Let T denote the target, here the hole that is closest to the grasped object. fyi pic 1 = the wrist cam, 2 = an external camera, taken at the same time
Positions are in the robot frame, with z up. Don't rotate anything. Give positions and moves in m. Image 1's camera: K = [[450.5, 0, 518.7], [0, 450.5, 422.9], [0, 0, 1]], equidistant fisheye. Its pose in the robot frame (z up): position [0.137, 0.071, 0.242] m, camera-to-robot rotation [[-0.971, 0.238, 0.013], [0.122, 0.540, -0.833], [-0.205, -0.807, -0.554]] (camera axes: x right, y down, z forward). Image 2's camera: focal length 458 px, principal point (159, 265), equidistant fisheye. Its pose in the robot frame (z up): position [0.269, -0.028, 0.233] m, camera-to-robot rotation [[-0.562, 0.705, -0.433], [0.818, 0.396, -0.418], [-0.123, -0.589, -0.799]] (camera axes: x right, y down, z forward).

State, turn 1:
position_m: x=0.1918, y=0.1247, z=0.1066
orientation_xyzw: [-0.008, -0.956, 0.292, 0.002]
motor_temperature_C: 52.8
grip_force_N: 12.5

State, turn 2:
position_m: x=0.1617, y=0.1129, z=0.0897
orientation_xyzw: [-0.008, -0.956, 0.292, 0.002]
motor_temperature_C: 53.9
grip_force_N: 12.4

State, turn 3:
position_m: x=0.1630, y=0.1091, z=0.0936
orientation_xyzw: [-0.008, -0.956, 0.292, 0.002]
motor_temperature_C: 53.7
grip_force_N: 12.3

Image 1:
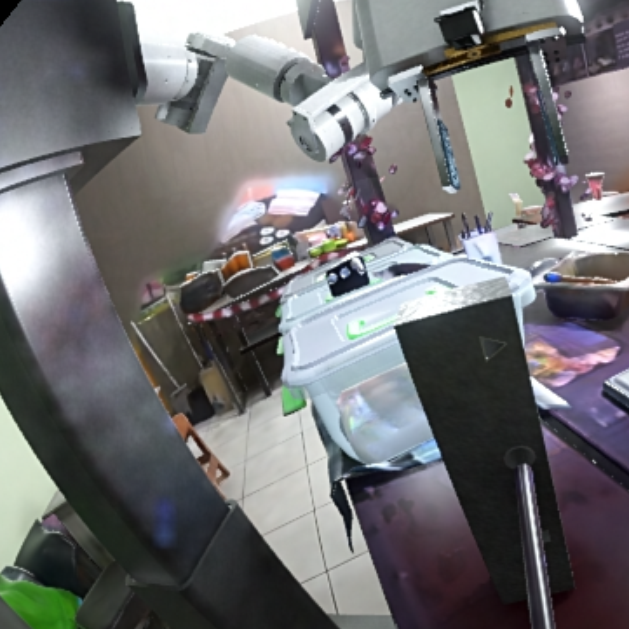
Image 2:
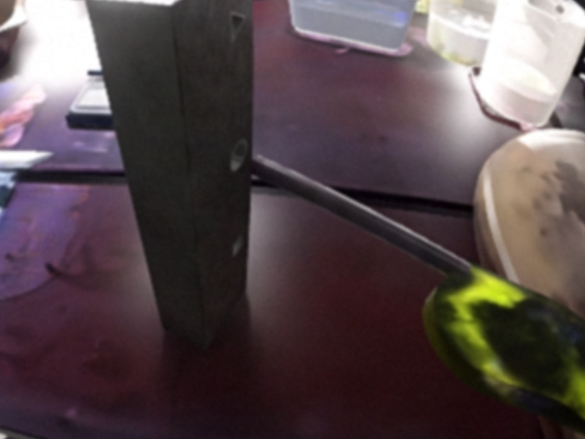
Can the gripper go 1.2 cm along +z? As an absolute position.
x=0.1630, y=0.1091, z=0.1056
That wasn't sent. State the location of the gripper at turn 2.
x=0.1617, y=0.1129, z=0.0897
